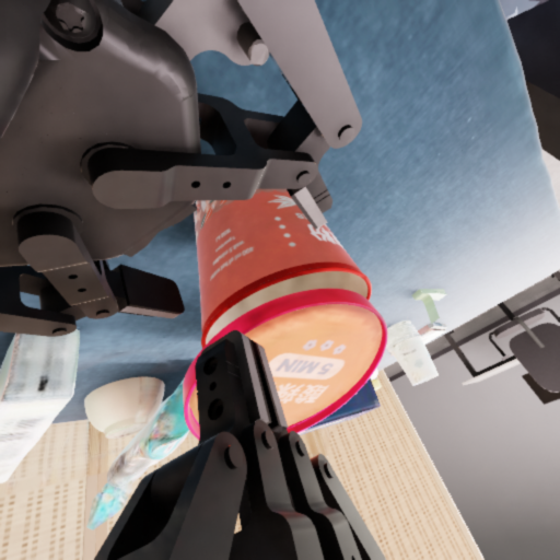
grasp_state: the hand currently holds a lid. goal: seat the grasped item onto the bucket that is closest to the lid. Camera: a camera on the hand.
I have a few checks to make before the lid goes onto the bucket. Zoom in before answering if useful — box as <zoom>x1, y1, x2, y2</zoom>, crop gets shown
<zoom>150, 210, 470, 530</zoom>
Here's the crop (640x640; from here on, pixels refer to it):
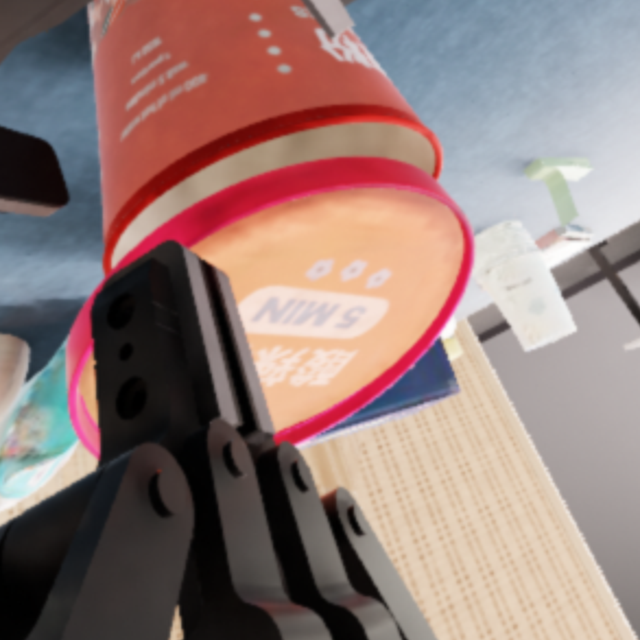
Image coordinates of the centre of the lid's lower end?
(276, 312)
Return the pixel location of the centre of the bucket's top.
(282, 230)
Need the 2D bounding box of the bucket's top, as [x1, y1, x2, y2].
[103, 118, 445, 309]
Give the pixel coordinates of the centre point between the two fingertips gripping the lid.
(167, 304)
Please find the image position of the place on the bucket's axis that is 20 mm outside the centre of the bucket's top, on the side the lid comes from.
(304, 287)
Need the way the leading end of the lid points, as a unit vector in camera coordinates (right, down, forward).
[-0.34, -0.61, 0.72]
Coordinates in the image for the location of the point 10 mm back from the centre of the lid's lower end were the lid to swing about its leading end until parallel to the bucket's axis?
(288, 344)
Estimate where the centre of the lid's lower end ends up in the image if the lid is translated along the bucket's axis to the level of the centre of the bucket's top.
(252, 242)
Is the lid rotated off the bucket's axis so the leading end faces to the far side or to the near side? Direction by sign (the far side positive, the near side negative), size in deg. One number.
+14
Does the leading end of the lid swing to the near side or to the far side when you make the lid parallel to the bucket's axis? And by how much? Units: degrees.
14 degrees to the near side
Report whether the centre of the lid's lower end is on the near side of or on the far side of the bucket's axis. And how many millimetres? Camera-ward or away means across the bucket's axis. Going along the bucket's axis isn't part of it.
1 mm to the far side
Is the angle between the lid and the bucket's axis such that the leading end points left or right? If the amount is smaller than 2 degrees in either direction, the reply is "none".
left
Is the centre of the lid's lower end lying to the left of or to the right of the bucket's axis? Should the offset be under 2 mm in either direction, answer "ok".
left
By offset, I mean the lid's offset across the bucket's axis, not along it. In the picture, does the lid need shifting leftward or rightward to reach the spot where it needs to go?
It needs shifting rightward.
